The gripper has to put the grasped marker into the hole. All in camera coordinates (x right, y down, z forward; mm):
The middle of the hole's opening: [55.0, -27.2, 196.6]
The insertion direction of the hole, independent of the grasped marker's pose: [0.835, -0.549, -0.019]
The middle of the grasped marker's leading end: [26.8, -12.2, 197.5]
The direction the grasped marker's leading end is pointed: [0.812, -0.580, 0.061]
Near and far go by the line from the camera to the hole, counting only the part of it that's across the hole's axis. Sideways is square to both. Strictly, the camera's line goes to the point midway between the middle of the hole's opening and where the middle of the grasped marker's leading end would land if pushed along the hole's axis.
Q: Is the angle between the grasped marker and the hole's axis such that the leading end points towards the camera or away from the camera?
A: away
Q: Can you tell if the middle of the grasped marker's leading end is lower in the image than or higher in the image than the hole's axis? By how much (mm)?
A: higher, 3.0 mm
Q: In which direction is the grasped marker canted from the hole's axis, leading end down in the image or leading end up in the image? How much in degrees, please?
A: up, 2°
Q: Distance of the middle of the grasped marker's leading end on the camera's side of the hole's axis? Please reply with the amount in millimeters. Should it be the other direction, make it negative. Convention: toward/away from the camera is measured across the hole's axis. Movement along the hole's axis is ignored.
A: -0.2
